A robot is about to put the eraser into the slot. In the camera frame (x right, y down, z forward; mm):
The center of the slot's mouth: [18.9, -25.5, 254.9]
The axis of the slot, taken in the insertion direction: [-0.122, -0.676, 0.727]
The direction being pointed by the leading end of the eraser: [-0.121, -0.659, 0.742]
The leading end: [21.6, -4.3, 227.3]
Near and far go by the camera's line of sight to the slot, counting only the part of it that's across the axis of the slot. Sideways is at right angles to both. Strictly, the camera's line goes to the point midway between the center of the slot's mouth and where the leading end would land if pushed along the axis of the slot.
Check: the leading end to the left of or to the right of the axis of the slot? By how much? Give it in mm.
0.6 mm left

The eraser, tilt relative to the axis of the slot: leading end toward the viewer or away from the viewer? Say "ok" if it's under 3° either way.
ok

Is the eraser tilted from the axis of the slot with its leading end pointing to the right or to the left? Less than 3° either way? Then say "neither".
neither

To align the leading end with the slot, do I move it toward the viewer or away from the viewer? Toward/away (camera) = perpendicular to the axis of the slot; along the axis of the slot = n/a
away
